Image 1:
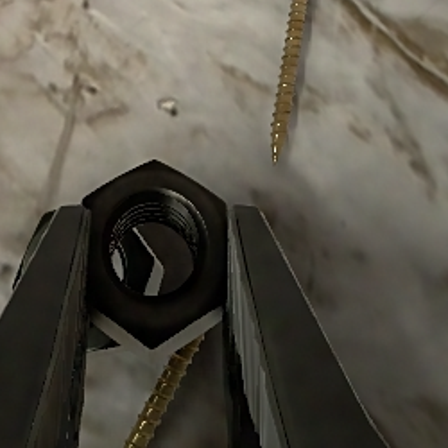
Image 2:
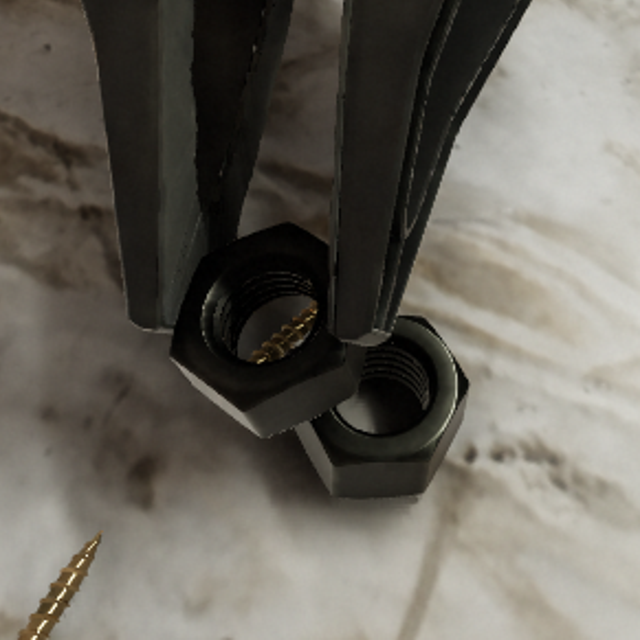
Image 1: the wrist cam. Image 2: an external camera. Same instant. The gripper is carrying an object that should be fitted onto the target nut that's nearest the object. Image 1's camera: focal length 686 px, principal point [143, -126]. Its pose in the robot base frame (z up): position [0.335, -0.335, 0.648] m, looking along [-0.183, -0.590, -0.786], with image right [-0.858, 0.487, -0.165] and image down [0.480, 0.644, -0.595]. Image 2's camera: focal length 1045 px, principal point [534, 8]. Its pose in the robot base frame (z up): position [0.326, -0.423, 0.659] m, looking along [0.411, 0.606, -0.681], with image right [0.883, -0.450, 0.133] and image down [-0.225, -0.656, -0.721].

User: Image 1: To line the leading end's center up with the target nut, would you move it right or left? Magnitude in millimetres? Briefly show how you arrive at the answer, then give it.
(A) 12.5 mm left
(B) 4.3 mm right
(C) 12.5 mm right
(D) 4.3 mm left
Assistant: Leading end at [152, 269], target nut at [81, 274]
Gap along the axis ≈ 6.6 mm
Pushed straight on, it lands at [159, 275]
Its miss has a component of 78.3 px right
Scale that way ≈ 6.25 px/mm
Offset = 78.3 / 6.25 = 12.5 mm
Answer: A
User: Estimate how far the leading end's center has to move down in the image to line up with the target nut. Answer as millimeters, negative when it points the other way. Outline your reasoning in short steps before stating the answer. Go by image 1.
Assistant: Leading end at [152, 269], target nut at [81, 274]
Gap along the axis ≈ 6.6 mm
Pushed straight on, it lands at [159, 275]
Its miss has a component of 2.6 px down in the image
Scale that way ≈ 7.32 px/mm
Offset = 2.6 / 7.32 = 0.4 mm
Answer: -0.4
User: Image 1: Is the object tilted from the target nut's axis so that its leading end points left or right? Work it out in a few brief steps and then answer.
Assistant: Leading end at [152, 269]
10 mm back along its center line: [153, 247]
If it were straight, that would be at [141, 259]
The difference has a component of 11.5 px right
At about 7.19 px/mm, that's 11.5 / 7.19 = 1.6 mm
Its back end leans asin(1.6 / 10) = 9° that way, so its leading end points left
Answer: left
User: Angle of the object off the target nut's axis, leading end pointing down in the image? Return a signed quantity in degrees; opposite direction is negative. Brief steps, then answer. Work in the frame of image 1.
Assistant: Leading end at [152, 269]
10 mm back along its center line: [153, 247]
If it were straight, that would be at [141, 259]
The difference has a component of 11.2 px up in the image
At about 8.23 px/mm, that's 11.2 / 8.23 = 1.4 mm
Its back end leans asin(1.4 / 10) = 8° that way, so its leading end points down in the image
Answer: 8
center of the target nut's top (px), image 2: [382, 382]
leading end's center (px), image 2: [286, 345]
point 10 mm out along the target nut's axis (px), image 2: [385, 345]
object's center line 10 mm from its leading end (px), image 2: [268, 313]
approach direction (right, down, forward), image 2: [-0.13, 0.72, 0.68]
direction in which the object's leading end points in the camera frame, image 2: [0.03, 0.63, 0.77]
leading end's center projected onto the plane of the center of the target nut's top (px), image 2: [288, 370]
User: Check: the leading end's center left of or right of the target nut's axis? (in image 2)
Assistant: left
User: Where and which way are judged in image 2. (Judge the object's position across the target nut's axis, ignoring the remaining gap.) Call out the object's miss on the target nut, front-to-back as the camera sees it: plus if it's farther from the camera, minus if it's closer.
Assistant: +2.5 mm
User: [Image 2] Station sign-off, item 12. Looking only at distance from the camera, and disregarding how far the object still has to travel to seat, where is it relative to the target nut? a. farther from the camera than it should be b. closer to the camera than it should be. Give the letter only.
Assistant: a
